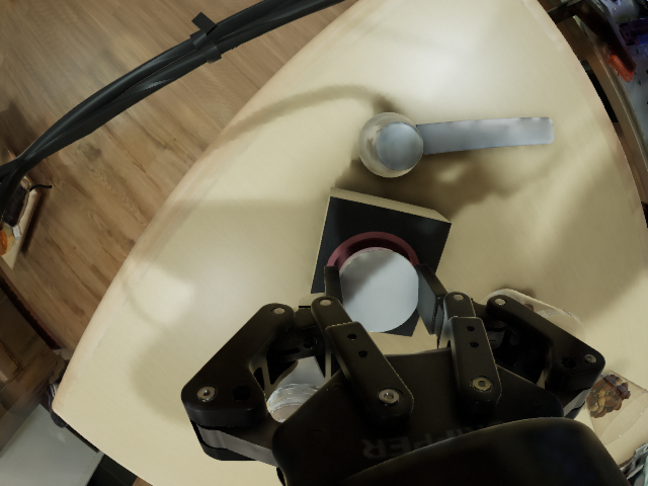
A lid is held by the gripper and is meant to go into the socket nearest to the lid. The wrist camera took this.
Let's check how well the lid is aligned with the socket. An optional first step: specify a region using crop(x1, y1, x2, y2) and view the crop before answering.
crop(300, 210, 450, 360)
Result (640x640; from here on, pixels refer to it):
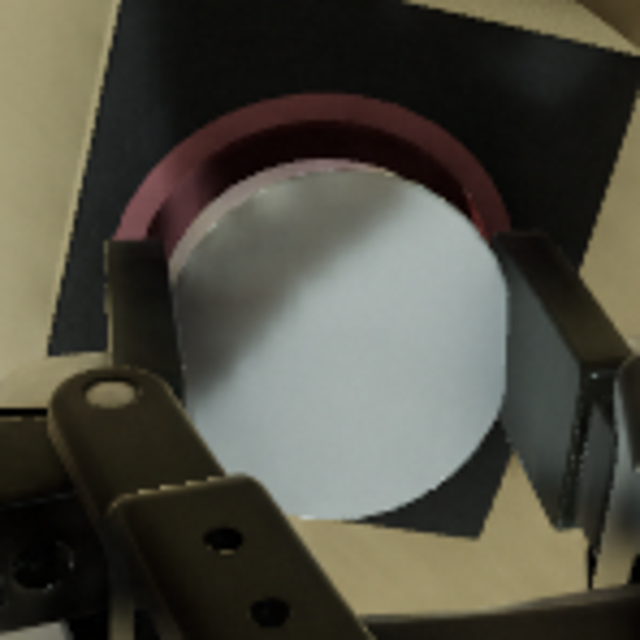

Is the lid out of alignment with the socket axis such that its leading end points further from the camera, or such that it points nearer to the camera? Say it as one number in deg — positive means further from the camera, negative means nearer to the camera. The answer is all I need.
15.5

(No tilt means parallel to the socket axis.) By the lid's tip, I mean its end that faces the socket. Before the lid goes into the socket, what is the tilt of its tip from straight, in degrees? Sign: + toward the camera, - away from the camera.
-15.5°

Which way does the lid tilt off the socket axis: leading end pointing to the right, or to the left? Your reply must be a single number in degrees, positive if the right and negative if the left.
-5.4

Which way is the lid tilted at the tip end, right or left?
Left
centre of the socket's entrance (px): [314, 291]
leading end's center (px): [322, 324]
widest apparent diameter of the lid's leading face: 332 px
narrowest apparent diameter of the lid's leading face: 318 px
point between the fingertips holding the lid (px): [327, 301]
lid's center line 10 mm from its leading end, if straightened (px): [331, 360]
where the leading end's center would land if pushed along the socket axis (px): [313, 294]
